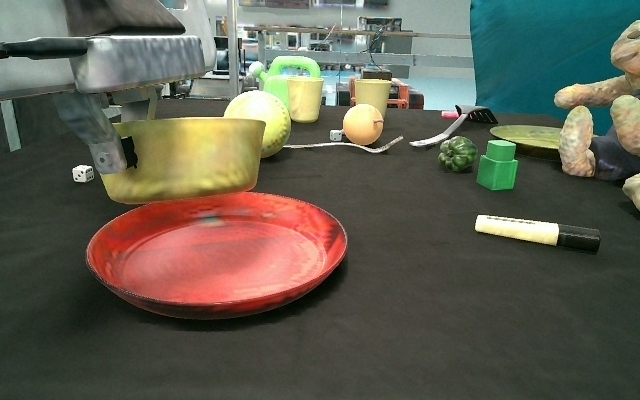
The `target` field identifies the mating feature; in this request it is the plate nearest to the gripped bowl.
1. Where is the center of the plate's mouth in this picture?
[224, 233]
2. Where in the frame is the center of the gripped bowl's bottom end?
[186, 197]
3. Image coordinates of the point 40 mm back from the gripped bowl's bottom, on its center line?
[180, 140]
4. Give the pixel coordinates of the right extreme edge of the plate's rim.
[339, 224]
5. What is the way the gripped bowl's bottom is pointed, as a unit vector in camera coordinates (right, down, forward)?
[0.08, 0.99, 0.08]
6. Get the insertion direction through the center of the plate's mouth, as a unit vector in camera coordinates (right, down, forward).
[-0.03, 0.94, 0.35]
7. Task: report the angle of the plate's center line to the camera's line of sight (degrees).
65°
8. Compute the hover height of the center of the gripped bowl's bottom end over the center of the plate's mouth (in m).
0.0350 m
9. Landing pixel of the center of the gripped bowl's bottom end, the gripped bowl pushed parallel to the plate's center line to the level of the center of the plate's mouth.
[190, 242]
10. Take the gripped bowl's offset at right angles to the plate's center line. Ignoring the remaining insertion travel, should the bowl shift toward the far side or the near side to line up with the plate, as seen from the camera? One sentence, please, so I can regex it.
It should shift toward the far side.
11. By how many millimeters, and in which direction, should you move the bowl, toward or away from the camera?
11.1 mm away from the camera
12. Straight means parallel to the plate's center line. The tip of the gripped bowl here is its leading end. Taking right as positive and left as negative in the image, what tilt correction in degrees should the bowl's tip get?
-2°
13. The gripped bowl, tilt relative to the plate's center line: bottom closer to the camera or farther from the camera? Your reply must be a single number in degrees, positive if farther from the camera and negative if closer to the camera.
-17
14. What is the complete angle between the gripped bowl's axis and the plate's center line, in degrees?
17°
